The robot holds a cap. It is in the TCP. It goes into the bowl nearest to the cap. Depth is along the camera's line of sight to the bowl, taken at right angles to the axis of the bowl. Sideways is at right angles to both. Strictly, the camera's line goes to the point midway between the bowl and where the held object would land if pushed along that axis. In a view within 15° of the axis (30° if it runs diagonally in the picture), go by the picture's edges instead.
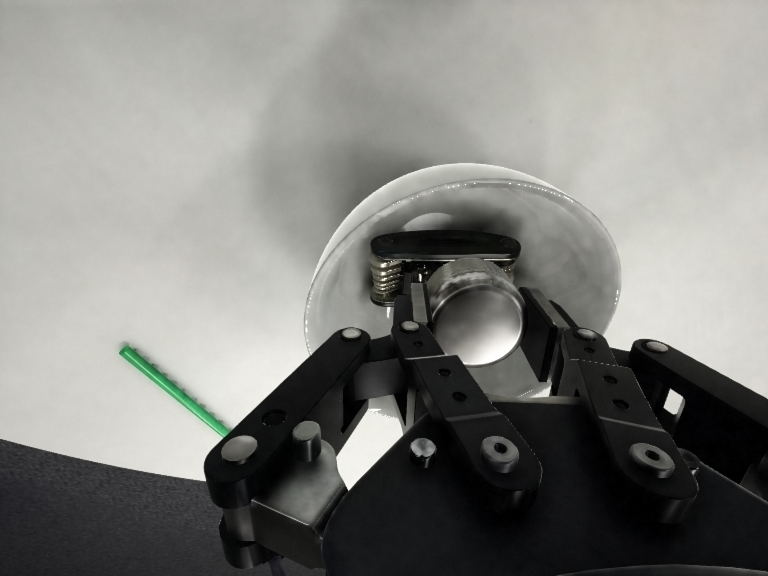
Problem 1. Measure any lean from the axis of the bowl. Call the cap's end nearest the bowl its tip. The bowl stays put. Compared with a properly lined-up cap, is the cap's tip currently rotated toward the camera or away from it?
The tip is rotated 15.8° away from the camera.
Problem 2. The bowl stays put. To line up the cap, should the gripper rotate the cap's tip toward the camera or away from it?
Rotate the tip 15.8° toward the camera.
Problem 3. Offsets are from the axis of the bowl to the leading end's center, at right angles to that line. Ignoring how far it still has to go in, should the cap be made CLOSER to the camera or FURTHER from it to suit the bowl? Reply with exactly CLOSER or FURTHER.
FURTHER
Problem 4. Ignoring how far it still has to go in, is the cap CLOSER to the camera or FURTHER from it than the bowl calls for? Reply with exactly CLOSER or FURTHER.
CLOSER
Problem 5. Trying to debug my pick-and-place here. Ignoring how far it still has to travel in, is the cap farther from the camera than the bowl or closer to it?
Closer
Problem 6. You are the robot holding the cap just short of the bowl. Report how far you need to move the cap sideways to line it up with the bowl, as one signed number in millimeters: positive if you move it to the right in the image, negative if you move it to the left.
-6.7 mm
